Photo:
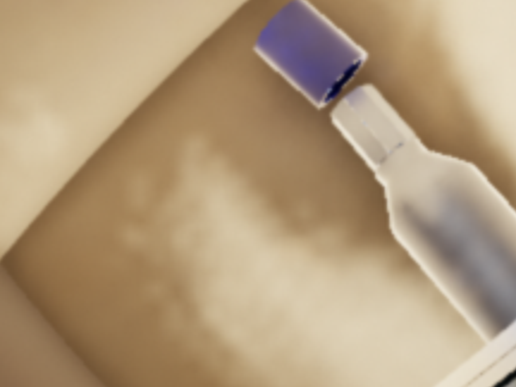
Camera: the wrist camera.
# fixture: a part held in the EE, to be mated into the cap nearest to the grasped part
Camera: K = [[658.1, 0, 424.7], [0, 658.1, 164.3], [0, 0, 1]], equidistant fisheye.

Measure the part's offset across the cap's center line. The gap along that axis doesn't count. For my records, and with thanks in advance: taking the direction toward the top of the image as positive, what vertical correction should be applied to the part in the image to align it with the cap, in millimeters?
+2.6 mm
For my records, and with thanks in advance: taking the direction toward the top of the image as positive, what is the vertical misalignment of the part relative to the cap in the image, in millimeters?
-2.6 mm
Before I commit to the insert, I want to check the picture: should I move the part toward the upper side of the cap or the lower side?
Move it toward the upper side in the picture.
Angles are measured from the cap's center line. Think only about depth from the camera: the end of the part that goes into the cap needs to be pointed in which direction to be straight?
Toward the camera
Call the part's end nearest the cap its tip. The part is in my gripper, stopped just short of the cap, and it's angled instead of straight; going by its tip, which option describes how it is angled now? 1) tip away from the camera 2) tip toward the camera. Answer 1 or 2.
1
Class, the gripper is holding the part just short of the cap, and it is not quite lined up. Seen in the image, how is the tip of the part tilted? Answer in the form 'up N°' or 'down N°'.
up 7°
